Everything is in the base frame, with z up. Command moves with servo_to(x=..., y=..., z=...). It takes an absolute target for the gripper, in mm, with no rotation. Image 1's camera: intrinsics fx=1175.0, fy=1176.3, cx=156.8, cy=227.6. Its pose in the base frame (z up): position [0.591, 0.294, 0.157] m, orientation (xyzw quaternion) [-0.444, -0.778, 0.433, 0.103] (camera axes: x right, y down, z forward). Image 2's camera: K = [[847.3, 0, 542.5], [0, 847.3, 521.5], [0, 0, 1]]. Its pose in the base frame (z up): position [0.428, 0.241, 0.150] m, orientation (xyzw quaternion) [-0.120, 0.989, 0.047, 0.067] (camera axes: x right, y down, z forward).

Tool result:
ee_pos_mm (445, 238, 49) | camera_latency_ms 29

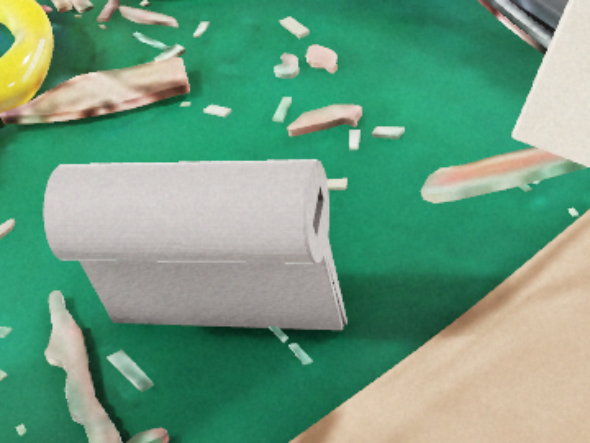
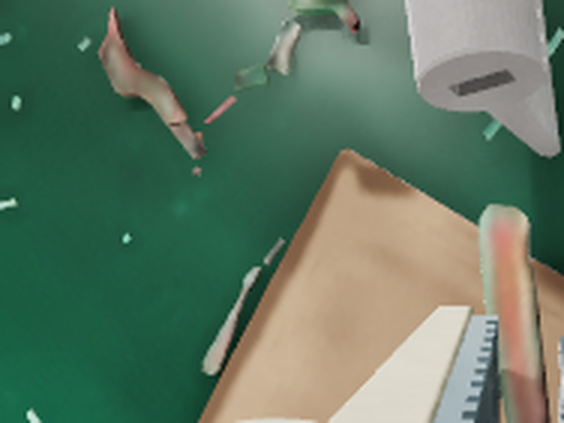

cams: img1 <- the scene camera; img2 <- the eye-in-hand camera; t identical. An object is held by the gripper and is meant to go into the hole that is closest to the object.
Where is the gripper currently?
(445, 238, 49)
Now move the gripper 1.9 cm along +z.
servo_to(x=445, y=238, z=68)
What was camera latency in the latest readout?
29 ms
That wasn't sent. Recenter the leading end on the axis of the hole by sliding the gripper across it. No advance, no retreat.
servo_to(x=446, y=238, z=45)
